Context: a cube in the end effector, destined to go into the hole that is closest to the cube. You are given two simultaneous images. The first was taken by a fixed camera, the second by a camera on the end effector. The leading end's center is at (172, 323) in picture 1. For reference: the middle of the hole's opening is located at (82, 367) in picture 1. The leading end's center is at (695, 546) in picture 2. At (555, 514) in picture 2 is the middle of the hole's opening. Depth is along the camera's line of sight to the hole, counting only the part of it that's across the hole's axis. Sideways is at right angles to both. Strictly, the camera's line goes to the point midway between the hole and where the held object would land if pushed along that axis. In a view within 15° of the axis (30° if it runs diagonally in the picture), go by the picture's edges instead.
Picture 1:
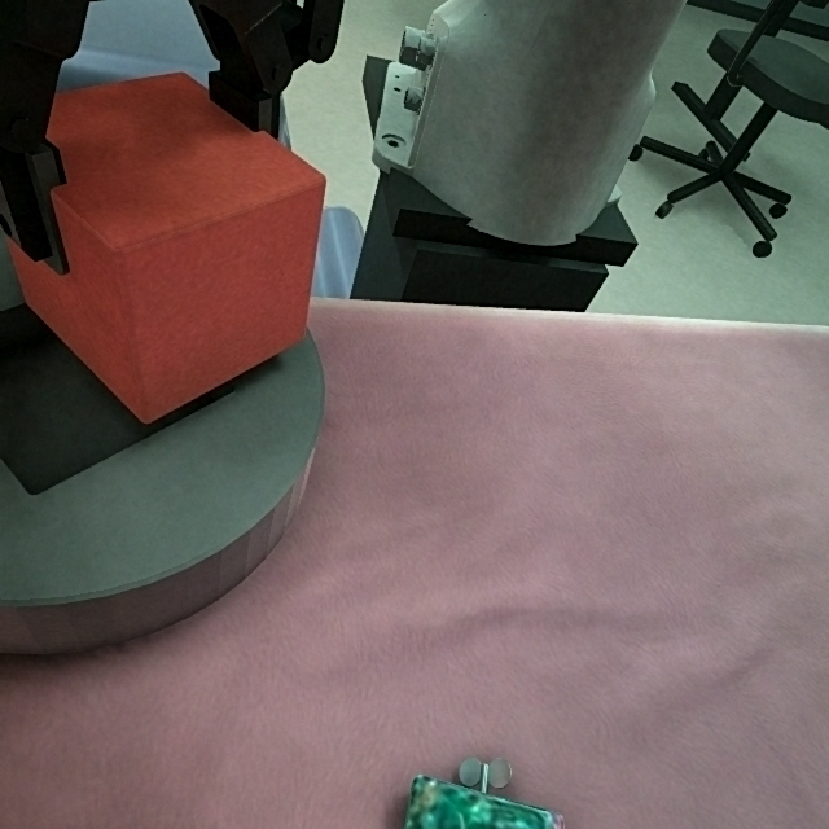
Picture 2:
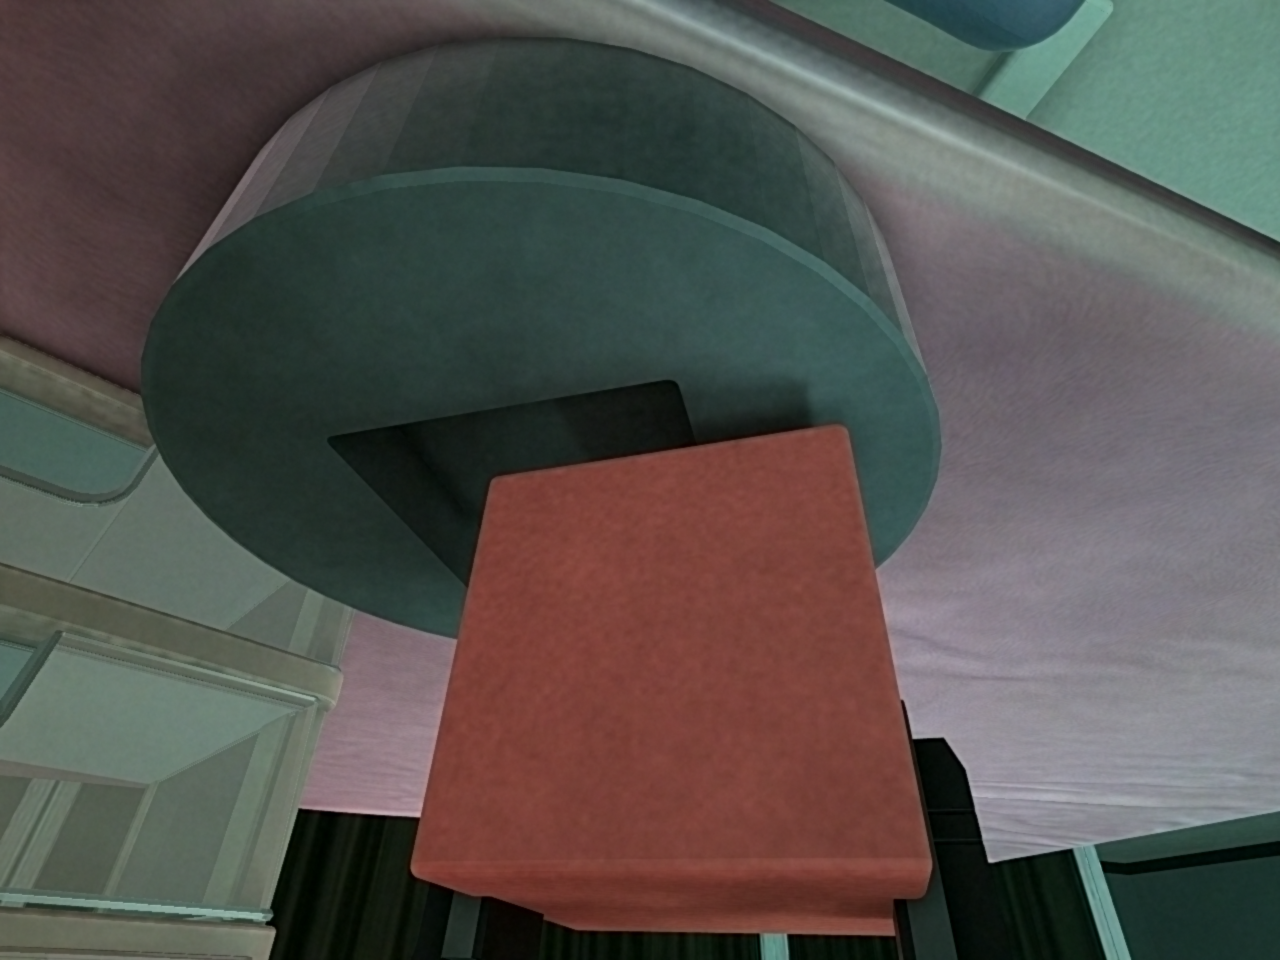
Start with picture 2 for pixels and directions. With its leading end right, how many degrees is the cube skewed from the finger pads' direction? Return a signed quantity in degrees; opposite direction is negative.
0
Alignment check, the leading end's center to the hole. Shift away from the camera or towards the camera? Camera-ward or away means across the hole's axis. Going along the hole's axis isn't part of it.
away
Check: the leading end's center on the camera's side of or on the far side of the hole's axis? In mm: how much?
4.0 mm to the camera's side
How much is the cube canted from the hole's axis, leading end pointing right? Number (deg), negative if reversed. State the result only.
1
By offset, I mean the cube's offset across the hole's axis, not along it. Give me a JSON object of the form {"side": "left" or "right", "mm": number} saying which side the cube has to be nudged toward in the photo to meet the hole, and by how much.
{"side": "left", "mm": 32.5}
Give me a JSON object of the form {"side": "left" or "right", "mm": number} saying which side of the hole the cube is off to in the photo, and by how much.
{"side": "right", "mm": 32.5}
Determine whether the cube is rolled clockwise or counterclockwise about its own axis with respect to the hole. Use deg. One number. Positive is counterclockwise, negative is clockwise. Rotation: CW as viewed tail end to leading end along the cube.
1
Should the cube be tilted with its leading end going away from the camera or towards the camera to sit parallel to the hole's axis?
towards
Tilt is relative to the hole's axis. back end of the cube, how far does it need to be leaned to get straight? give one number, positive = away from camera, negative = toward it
+2°
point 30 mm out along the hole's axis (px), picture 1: (69, 305)
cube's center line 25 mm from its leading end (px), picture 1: (167, 269)
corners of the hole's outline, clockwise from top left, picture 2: (320, 437), (676, 377), (736, 574), (479, 600)
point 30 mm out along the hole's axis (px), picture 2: (542, 633)
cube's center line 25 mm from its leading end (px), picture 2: (696, 651)
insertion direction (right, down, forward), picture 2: [0.02, -0.81, 0.59]
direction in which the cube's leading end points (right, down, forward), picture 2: [0.04, -0.79, 0.61]
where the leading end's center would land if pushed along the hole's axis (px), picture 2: (694, 510)
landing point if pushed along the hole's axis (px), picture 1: (172, 341)
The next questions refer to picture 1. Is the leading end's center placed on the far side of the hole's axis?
yes
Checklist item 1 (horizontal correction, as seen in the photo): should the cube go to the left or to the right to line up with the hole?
Left
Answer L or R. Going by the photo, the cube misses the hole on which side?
R
